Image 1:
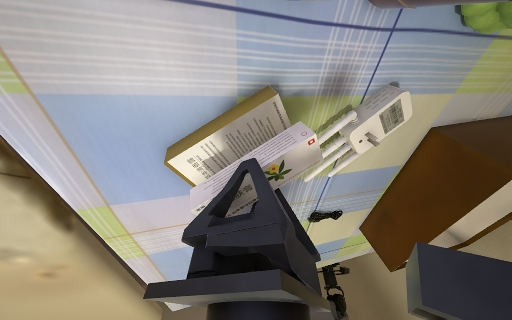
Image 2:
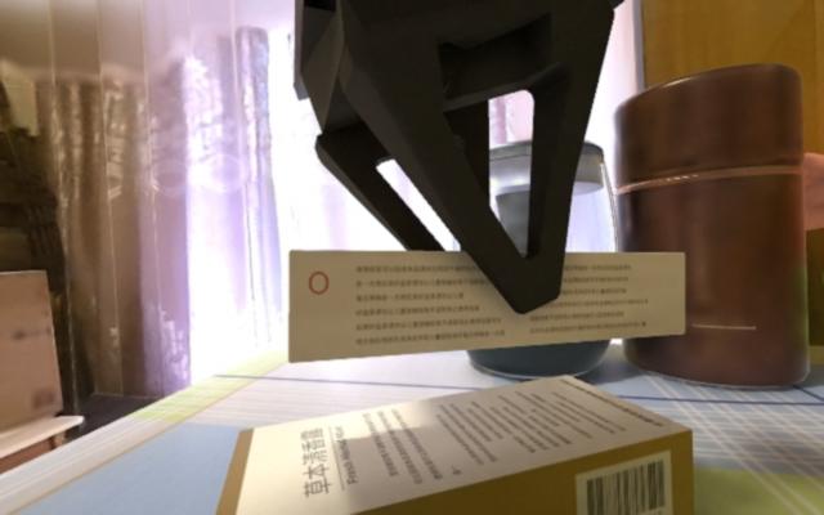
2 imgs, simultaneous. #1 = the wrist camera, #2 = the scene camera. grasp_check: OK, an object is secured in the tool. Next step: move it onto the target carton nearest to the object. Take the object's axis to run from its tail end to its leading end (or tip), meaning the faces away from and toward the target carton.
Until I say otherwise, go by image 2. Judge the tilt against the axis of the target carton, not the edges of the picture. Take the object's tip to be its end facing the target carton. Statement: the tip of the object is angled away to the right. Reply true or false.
false

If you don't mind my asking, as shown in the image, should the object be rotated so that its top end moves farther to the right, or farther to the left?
Its top end should move 3° farther to the left.

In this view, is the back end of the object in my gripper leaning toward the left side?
No

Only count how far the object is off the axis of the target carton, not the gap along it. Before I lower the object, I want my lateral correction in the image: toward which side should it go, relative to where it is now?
The left.

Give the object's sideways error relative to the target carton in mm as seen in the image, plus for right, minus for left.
+13.6 mm

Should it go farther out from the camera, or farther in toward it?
Farther out from the camera, 2.8 mm.

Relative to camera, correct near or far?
Far

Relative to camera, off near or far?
Near

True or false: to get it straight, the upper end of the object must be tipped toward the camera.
True

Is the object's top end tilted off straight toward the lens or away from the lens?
Away from the lens, 2 degrees.
